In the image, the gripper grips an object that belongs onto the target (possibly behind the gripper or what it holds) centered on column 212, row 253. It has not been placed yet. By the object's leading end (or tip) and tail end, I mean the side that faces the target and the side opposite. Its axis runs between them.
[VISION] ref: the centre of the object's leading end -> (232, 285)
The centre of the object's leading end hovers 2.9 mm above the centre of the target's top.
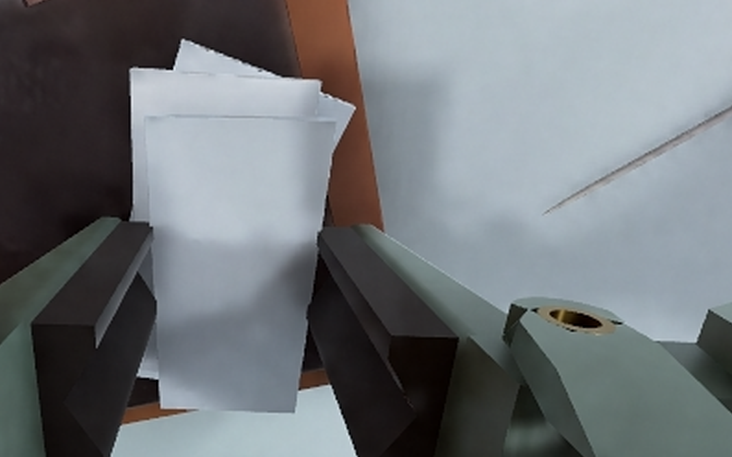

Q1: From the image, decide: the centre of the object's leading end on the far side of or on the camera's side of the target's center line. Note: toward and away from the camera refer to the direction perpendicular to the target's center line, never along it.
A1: far side
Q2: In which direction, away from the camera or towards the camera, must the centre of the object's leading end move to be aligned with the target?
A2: towards
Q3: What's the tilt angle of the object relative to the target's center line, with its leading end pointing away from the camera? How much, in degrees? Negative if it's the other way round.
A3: 1
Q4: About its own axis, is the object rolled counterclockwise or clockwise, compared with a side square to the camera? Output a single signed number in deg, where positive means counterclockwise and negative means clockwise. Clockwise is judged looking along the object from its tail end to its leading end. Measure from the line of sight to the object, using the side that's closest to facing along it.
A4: -2
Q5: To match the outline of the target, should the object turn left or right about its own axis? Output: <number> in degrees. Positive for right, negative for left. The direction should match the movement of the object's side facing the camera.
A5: 3
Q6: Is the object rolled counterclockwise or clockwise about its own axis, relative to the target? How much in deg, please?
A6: counterclockwise, 3 deg
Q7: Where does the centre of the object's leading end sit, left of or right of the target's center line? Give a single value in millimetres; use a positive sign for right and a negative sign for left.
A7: 4.7
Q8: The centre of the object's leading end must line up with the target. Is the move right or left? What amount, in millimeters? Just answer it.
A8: left, 4.7 mm
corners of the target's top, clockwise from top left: (127, 67), (324, 80), (271, 381), (136, 371)
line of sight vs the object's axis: 33 deg
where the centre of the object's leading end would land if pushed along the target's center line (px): (232, 278)
